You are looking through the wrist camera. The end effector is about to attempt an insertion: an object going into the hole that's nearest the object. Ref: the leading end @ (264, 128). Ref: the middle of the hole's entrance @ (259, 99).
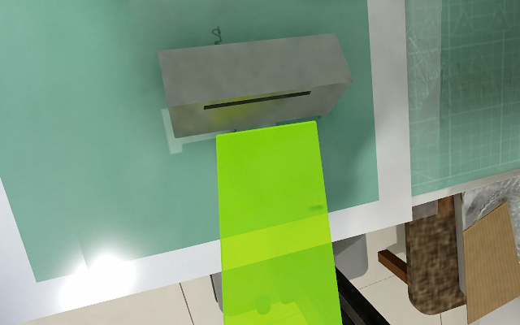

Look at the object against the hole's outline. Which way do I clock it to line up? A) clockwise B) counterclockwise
A
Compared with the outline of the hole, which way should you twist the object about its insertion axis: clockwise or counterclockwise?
Twist it clockwise.
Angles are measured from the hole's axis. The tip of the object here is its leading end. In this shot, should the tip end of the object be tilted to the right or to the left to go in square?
It should be tilted to the left.
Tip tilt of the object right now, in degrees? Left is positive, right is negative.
-9.9°
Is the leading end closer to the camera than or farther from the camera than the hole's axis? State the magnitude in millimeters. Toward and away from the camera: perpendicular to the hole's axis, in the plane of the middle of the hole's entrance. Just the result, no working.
farther, 15.3 mm
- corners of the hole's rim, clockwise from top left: (203, 105), (311, 90), (309, 94), (203, 109)
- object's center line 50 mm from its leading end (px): (273, 232)
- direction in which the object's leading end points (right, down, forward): [-0.07, -0.96, 0.26]
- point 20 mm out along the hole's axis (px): (270, 140)
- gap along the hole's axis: 7.9 mm
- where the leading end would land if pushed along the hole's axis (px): (261, 114)
